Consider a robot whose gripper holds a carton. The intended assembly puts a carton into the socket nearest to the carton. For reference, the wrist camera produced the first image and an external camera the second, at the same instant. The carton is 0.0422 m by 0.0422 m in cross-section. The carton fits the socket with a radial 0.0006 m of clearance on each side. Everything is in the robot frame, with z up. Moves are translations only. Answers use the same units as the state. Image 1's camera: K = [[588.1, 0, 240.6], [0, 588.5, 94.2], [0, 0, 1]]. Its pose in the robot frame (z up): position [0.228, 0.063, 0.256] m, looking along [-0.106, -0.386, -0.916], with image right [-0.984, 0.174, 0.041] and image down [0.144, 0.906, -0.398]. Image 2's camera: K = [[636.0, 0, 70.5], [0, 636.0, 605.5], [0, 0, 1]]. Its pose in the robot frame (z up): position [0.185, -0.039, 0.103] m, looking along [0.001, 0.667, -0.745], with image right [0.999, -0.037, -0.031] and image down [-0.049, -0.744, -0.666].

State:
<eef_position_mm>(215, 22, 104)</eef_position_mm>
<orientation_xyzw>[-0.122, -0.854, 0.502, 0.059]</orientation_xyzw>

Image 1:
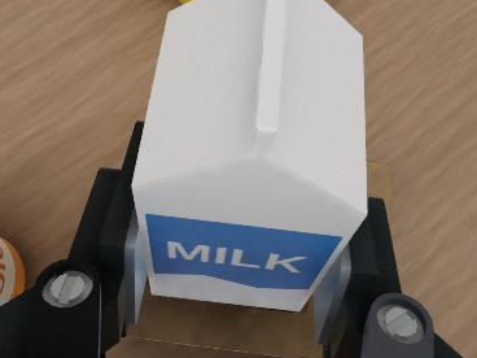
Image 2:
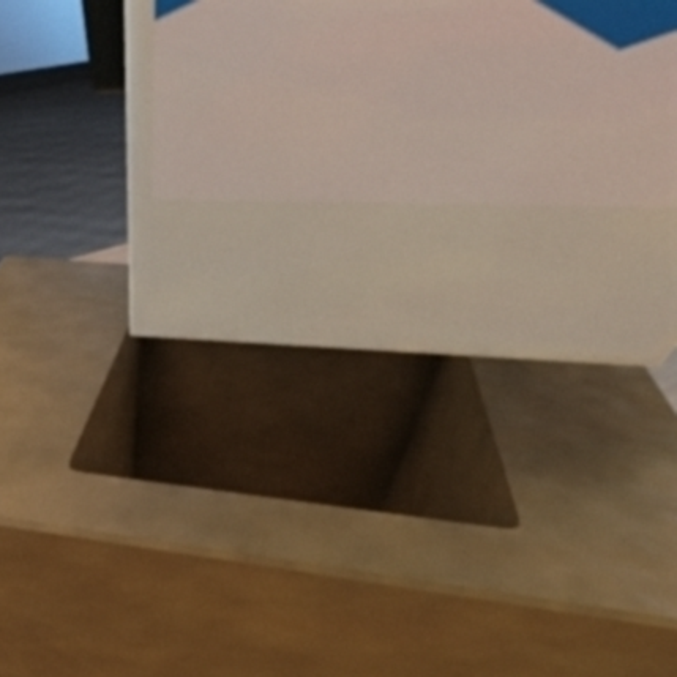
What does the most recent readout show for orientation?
[-0.122, -0.854, 0.502, 0.059]

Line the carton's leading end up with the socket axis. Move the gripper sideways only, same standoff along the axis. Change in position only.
(-5, -1, 0)
